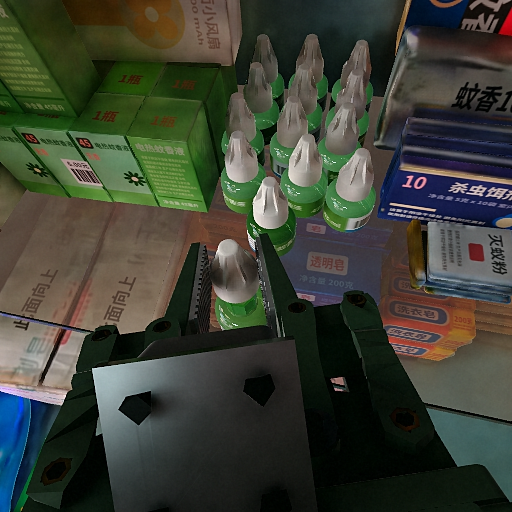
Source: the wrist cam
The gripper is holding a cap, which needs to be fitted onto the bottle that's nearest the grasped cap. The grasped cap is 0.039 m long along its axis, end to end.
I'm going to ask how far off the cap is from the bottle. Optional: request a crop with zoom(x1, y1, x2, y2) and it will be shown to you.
zoom(190, 230, 320, 360)
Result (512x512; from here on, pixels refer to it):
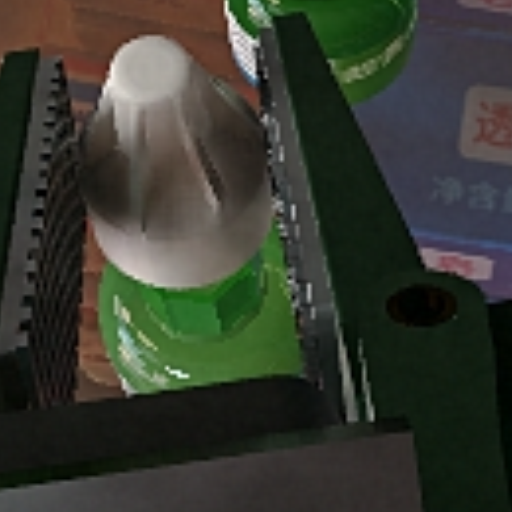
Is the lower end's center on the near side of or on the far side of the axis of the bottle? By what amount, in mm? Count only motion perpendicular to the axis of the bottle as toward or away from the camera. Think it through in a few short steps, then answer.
Lower end at x=182, y=201, bottle at x=193, y=242
Gap along the axis ≈ 26.9 mm
Pushed straight on, it lands at x=201, y=270
Its miss has a component of 28.8 px to the near side
Scale that way ≈ 5.7 px/mm
Offset = 28.8 / 5.7 = 5.1 mm
Final answer: Near side, 5.1 mm
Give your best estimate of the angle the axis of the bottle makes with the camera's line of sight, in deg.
24°
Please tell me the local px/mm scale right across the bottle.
6.1
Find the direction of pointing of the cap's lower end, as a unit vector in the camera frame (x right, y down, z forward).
[0.05, 0.47, 0.88]
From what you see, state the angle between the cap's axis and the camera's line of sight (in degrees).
25°
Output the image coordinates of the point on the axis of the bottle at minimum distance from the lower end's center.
x=174, y=171
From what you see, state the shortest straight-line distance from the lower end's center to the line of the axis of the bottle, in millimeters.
5.1 mm
